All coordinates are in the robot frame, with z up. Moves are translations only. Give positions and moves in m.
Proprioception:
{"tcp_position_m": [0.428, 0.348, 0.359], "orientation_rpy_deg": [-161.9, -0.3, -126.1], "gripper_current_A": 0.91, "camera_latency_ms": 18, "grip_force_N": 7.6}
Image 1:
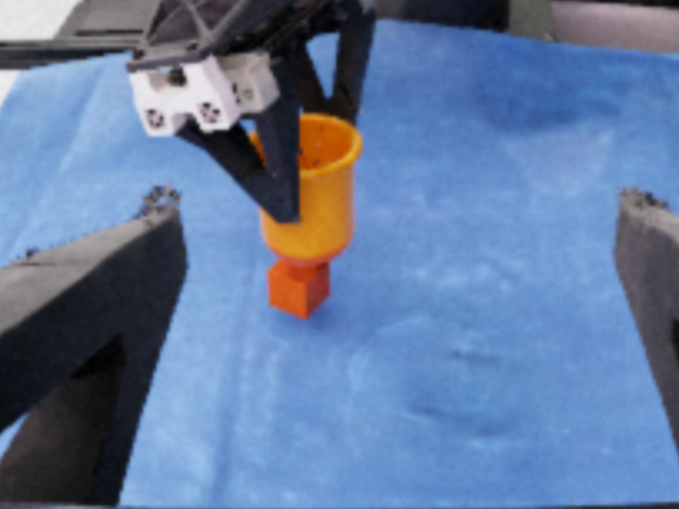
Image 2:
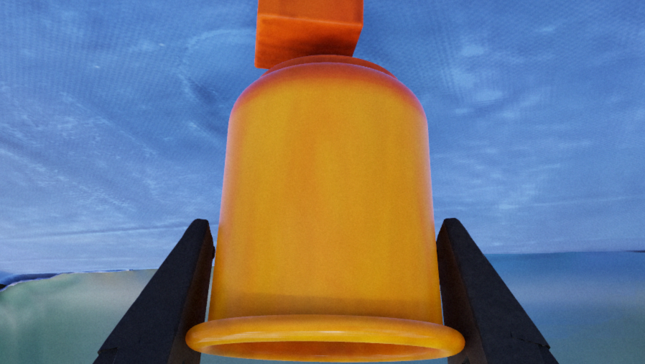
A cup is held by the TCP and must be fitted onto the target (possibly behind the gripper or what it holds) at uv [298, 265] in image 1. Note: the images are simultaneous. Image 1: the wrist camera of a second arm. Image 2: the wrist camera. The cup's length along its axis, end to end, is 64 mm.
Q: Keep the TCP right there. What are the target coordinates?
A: [0.428, 0.348, 0.359]
